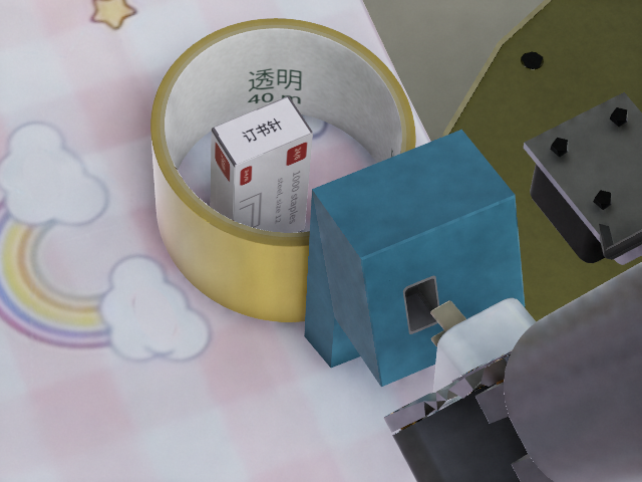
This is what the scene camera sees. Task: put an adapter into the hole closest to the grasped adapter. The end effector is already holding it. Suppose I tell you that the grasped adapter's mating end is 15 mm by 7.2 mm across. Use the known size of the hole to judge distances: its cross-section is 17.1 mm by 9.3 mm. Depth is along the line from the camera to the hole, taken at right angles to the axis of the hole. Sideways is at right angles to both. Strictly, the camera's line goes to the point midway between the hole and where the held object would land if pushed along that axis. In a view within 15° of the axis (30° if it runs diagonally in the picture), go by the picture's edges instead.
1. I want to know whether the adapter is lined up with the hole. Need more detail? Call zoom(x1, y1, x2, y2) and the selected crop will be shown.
zoom(350, 200, 520, 370)
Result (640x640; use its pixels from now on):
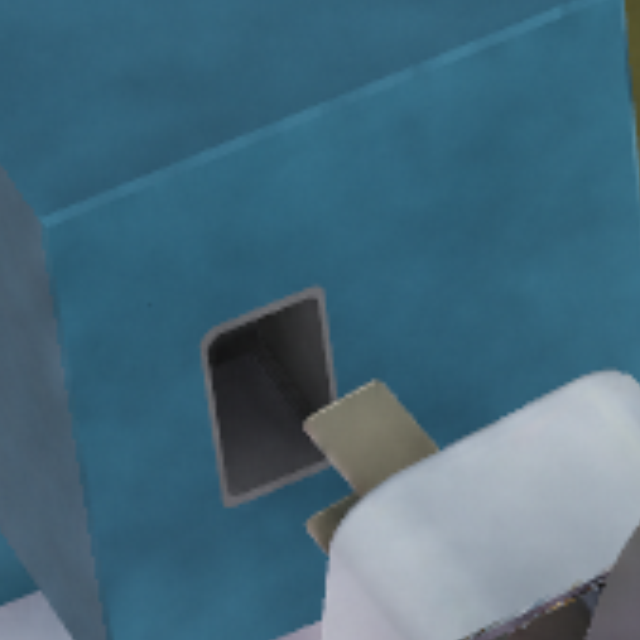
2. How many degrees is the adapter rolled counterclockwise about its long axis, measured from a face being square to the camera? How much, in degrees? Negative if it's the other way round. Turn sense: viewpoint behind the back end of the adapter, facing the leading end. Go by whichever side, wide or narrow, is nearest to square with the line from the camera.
-20
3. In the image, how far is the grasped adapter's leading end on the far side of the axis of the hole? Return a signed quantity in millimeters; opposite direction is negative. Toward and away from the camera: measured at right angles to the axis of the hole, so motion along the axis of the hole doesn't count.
-5
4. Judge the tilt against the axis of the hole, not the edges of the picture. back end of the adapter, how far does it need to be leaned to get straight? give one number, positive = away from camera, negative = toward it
-14°
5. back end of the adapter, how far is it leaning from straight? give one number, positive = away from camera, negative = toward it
+14°
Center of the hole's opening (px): (272, 397)
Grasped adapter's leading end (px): (338, 449)
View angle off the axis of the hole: 49 degrees
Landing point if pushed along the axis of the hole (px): (264, 346)
